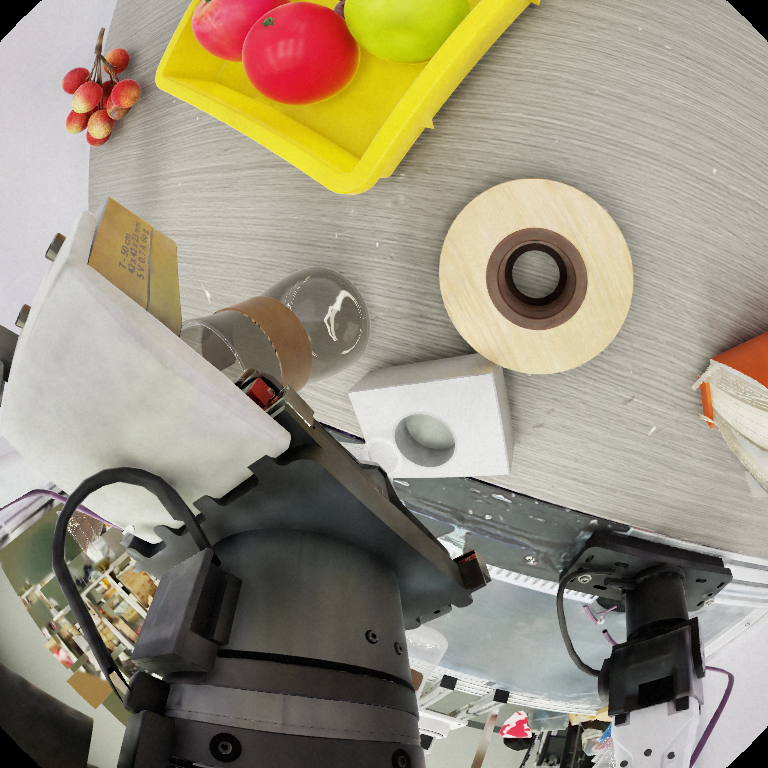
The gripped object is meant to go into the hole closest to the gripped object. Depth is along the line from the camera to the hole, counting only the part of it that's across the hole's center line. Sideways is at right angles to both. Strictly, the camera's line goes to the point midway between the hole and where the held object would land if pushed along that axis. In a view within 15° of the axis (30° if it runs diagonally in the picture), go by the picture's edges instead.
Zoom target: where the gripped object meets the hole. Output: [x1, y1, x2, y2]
[320, 340, 530, 550]
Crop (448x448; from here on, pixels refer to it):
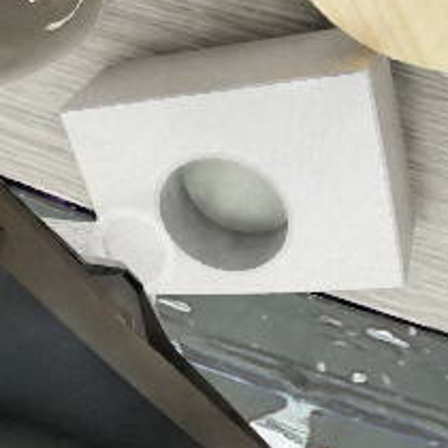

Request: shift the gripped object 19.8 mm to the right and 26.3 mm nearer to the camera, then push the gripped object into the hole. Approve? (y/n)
No. Tilt the gripped object's tail end 10° to the right and 5° further from the camera, pivoting on its leading end. Then make that move, and slide it straight in.

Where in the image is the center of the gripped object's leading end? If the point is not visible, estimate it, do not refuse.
(134, 250)

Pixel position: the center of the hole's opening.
(222, 217)

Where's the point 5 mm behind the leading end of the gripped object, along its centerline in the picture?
(127, 256)

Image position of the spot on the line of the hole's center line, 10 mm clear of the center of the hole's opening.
(213, 233)

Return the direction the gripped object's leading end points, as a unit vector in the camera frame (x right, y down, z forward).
[0.49, -0.26, 0.83]

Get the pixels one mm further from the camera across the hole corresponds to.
2.4

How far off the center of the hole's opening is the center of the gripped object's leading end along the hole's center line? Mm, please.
8.1 mm

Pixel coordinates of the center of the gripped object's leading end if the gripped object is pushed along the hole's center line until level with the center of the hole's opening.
(143, 237)

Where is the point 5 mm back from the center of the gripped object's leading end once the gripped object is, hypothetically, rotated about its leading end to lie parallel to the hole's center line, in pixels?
(128, 258)
